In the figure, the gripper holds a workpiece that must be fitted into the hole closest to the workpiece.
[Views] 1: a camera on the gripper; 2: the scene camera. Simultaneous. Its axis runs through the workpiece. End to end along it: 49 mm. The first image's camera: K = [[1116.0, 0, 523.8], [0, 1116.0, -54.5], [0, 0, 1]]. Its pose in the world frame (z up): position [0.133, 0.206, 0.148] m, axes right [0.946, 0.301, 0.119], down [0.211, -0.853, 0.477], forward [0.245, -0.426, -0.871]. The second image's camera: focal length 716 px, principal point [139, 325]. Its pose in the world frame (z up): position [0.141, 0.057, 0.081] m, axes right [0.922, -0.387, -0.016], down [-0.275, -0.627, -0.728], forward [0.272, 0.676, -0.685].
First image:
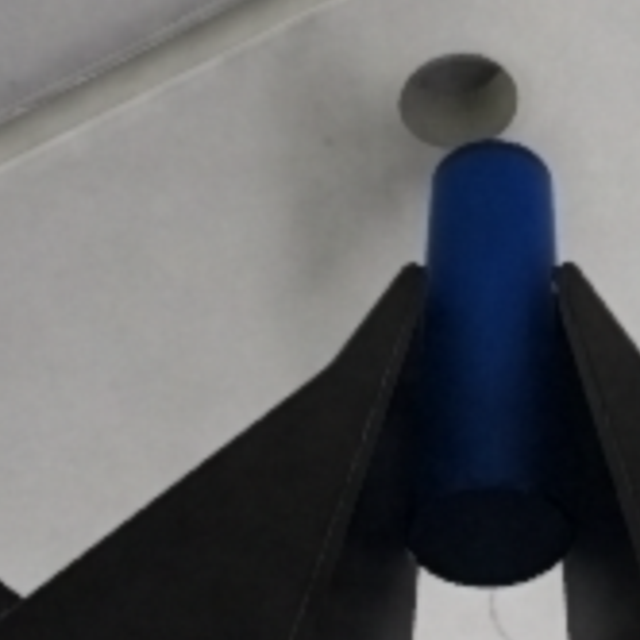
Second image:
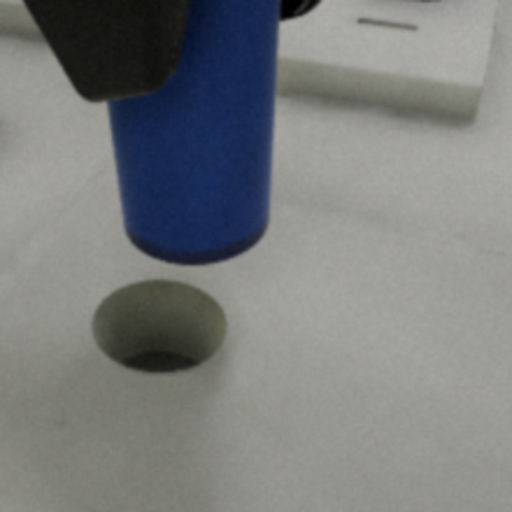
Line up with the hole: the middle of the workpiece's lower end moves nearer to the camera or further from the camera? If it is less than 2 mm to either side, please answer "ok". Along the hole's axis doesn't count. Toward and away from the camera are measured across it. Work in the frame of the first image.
nearer
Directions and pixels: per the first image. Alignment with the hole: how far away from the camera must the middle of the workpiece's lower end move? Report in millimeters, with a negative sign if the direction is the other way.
-3
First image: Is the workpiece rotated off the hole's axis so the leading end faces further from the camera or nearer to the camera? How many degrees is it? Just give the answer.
further, 1°
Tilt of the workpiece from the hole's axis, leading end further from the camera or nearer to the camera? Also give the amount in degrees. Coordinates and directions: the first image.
further, 1°
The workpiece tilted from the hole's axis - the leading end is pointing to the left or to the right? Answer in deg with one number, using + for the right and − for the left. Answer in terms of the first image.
5
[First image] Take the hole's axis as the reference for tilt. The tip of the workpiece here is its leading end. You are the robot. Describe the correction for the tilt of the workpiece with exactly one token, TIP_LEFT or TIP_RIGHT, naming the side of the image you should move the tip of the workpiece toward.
TIP_LEFT
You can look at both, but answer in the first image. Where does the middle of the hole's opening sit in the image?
[459, 103]
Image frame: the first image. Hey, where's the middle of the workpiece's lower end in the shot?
[492, 185]
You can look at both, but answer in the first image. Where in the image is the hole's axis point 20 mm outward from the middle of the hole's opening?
[469, 198]
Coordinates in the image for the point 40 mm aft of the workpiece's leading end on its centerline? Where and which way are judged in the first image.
[492, 451]
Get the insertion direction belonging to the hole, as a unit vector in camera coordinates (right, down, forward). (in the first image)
[-0.12, -0.48, 0.87]
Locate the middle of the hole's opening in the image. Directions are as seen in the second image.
[159, 322]
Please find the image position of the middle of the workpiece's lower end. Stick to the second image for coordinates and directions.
[196, 220]
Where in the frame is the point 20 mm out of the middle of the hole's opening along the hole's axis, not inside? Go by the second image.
[160, 185]
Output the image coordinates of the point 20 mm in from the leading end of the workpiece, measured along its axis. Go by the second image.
[189, 45]
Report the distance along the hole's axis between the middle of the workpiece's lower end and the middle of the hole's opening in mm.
15 mm
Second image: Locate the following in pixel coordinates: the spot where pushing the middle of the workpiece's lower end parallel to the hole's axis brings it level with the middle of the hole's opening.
[191, 320]
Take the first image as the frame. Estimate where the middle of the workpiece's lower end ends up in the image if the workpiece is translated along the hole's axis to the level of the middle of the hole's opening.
[482, 115]
